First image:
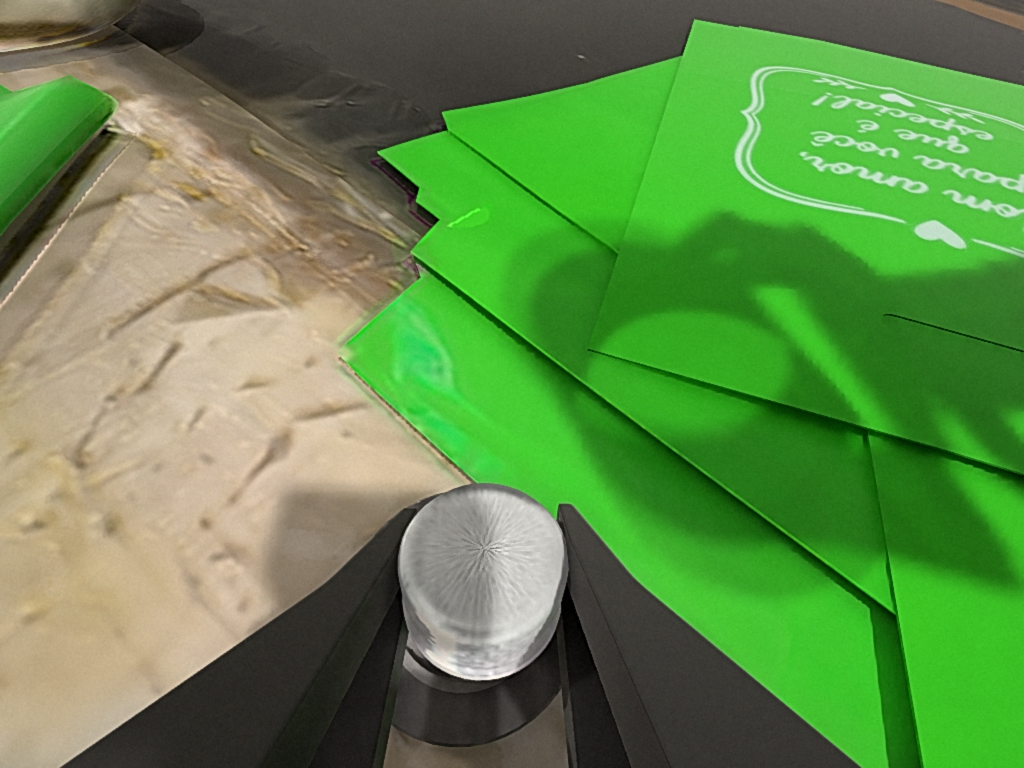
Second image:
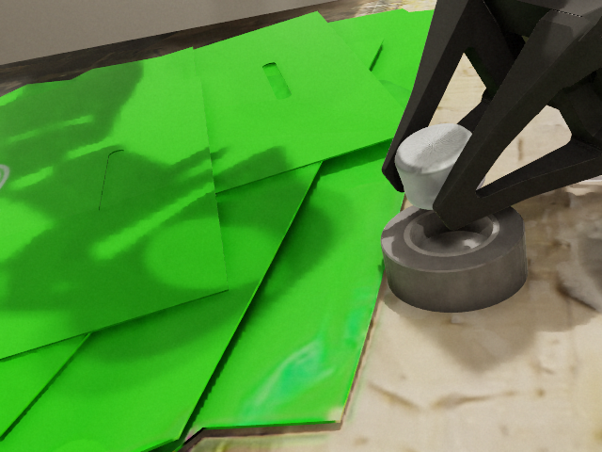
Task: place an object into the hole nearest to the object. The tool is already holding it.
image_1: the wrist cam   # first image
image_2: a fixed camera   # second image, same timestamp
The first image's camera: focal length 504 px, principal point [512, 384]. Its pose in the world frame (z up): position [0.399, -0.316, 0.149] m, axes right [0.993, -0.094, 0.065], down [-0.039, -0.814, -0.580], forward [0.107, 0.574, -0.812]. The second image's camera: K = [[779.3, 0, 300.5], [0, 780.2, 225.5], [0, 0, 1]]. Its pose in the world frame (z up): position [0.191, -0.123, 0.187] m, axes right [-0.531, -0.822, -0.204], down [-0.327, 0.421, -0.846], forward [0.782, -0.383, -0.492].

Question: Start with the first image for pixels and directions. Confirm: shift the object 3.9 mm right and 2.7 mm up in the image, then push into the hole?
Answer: Not yet. That move goes the wrong way. Swing the object's back end 12 degrees down in the image, pivoting on its leading end. Shift the object 3.9 mm left and 2.7 mm up in the image. Then guide it straight in.
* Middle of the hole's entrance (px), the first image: [465, 600]
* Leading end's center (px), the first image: [483, 593]
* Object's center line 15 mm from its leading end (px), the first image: [484, 556]
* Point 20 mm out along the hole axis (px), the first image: [464, 577]
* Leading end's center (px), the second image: [445, 183]
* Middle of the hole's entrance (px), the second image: [450, 230]
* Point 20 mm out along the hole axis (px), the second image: [445, 185]
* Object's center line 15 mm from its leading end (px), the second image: [434, 152]
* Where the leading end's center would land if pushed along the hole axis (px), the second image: [450, 223]
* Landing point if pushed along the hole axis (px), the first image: [481, 613]
